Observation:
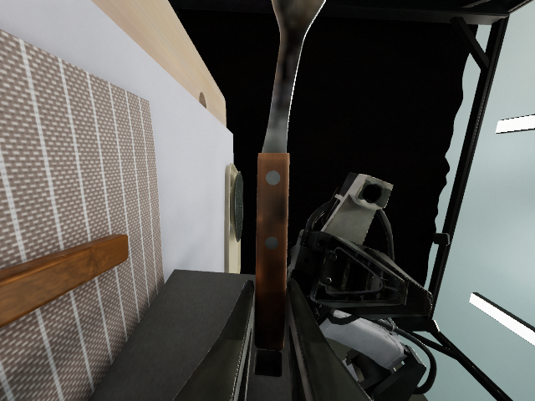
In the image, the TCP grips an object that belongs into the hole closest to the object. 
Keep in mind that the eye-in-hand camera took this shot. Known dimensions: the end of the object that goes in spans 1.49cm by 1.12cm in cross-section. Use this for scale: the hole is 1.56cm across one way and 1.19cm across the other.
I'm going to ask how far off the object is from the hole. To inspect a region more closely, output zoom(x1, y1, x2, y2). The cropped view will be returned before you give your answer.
zoom(150, 211, 340, 401)
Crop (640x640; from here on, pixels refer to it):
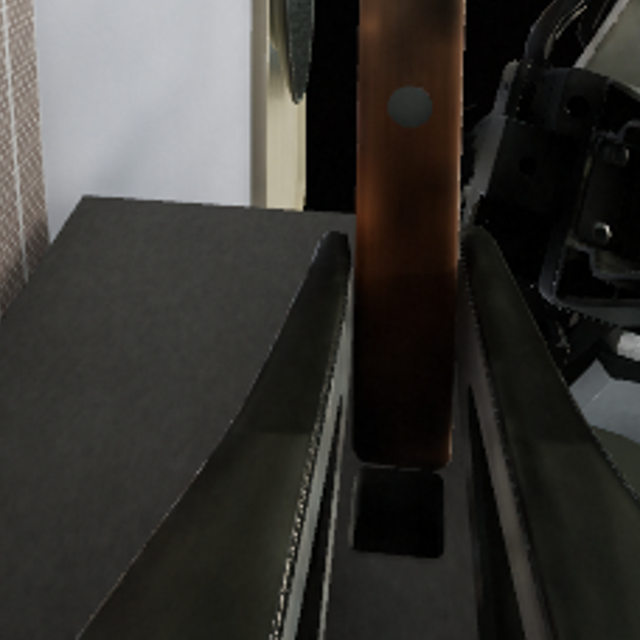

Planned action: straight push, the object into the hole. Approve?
Not yet. Tilt the object's back end 12 degrees toward the viewer, pivoting on its leading end. Roll it 3 degrees anticlockwise, as seen from its back end. Move the object 0.07 cm toward the viewer. Then push it straight in.

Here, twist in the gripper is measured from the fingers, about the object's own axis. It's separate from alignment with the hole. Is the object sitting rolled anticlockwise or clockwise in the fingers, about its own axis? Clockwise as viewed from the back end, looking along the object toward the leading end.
clockwise
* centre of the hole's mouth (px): [397, 510]
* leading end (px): [402, 440]
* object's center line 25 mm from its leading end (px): [408, 304]
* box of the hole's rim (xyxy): [347, 465, 444, 559]
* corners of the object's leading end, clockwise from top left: [363, 404], [448, 414], [447, 479], [353, 468]
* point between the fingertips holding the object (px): [404, 255]
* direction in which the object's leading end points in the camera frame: [-0.03, 0.97, 0.25]
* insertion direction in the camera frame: [-0.03, 0.90, 0.44]
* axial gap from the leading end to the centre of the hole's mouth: 1.89 cm
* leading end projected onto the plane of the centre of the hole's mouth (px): [399, 504]
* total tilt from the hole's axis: 12 degrees
